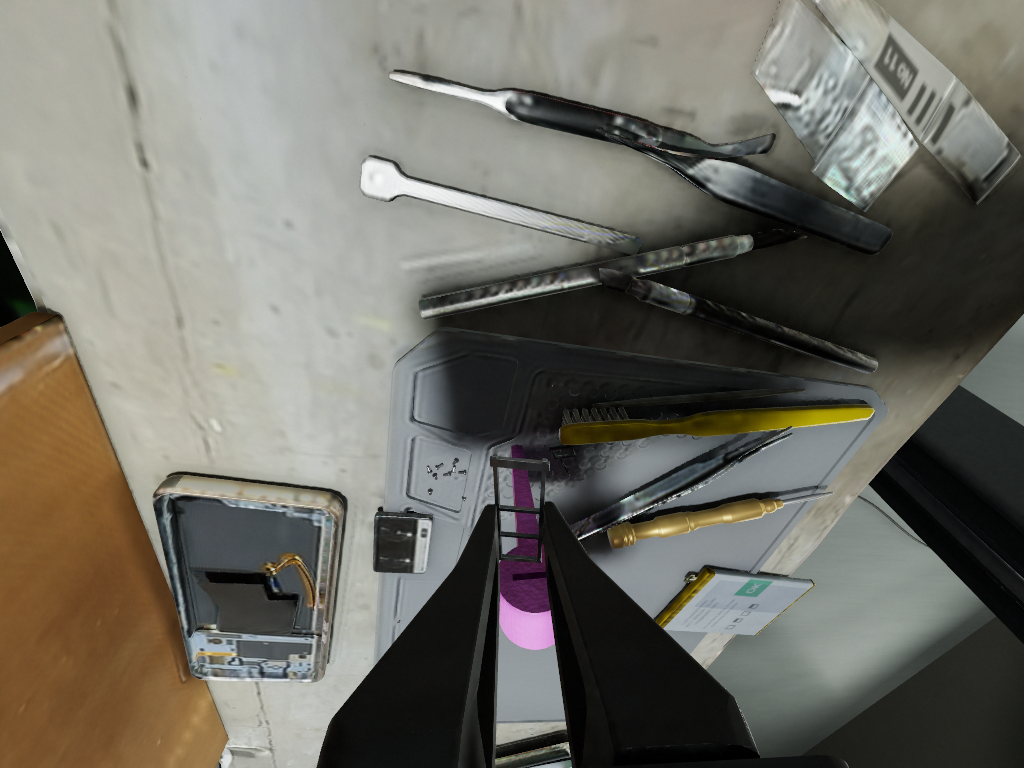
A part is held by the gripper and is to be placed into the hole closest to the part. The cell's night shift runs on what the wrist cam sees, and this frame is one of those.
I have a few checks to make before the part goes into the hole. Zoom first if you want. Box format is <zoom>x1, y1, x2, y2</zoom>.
<zoom>410, 400, 640, 630</zoom>
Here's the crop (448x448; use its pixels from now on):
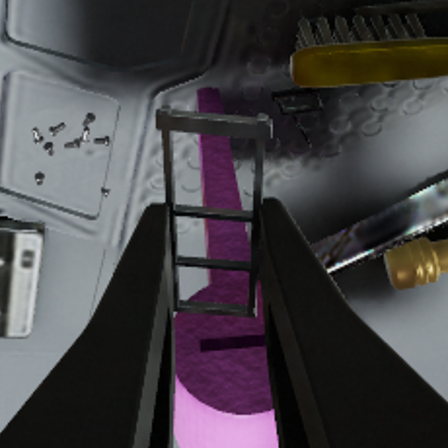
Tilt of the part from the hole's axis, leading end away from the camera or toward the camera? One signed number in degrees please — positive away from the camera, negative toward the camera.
-5
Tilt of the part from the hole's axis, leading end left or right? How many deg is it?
0°
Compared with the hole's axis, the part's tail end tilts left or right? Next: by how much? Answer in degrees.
0°
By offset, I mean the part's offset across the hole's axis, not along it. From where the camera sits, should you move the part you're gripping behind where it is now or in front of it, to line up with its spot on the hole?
Behind
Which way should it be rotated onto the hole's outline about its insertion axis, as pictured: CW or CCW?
CCW
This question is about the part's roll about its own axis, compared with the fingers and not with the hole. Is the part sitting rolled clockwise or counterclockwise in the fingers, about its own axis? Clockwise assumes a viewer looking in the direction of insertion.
Clockwise
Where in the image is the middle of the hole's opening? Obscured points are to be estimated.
(242, 342)
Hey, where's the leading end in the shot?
(213, 313)
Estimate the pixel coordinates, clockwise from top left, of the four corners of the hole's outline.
(199, 339), (283, 332), (285, 344), (200, 352)
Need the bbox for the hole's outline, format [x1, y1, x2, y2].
[199, 332, 285, 352]
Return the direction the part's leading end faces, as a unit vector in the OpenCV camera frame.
[0.01, 0.87, 0.50]
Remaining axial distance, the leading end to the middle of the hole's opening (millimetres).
13.6 mm
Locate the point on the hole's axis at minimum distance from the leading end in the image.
(242, 295)
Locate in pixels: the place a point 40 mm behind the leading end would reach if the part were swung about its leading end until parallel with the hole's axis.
(209, 141)
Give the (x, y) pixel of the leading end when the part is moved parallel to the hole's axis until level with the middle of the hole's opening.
(214, 360)
